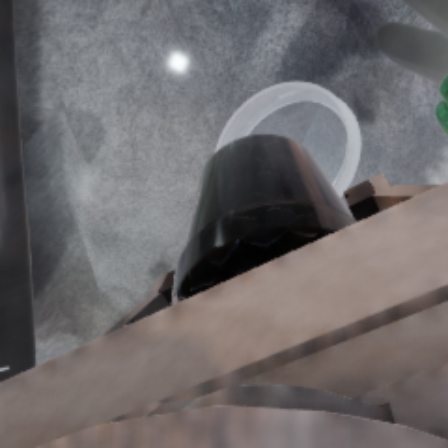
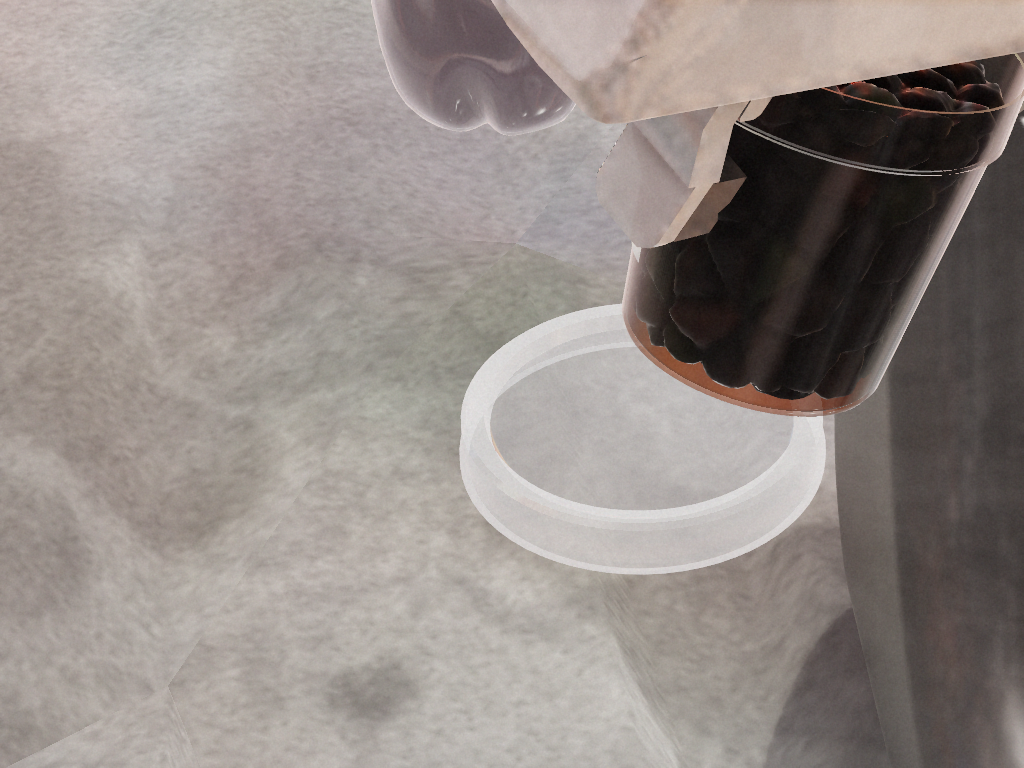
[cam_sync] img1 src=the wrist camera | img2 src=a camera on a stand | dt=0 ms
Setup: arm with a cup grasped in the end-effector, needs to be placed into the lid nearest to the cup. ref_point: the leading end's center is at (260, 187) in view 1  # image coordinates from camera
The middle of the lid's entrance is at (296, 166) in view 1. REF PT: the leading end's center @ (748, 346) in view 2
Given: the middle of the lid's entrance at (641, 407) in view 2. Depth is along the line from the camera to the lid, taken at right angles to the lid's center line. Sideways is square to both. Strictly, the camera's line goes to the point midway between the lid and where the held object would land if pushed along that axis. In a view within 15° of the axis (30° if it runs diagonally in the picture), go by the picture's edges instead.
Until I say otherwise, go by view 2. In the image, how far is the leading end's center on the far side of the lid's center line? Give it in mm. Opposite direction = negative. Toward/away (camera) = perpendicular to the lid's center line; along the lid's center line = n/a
7.2
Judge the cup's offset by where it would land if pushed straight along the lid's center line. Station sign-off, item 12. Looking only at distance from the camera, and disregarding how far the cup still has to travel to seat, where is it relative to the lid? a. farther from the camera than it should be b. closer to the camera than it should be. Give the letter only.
a
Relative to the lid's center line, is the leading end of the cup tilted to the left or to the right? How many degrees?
Left, 16°
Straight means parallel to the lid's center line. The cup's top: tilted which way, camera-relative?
Away from the camera.
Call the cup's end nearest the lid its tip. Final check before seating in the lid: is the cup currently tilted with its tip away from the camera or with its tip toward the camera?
It is tilted with its tip 10° toward the camera.
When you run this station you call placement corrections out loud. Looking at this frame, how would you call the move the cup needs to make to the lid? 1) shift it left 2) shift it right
1
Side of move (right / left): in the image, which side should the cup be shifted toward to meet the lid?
Left
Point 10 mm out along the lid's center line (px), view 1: (307, 176)
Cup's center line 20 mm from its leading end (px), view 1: (265, 216)
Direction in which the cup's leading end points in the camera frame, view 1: [-0.08, -0.55, 0.83]
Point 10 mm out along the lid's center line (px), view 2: (640, 366)
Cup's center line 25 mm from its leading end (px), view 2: (786, 232)
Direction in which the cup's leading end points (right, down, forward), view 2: [-0.24, 0.85, 0.48]
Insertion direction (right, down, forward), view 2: [0.04, 0.79, 0.62]
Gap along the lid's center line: 8.8 mm
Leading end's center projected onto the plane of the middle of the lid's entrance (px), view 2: (748, 383)
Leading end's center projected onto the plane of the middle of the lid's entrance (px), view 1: (251, 177)
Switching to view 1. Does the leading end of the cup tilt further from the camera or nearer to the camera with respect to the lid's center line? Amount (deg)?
Further, 9°
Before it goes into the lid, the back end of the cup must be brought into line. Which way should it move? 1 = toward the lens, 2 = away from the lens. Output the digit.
2
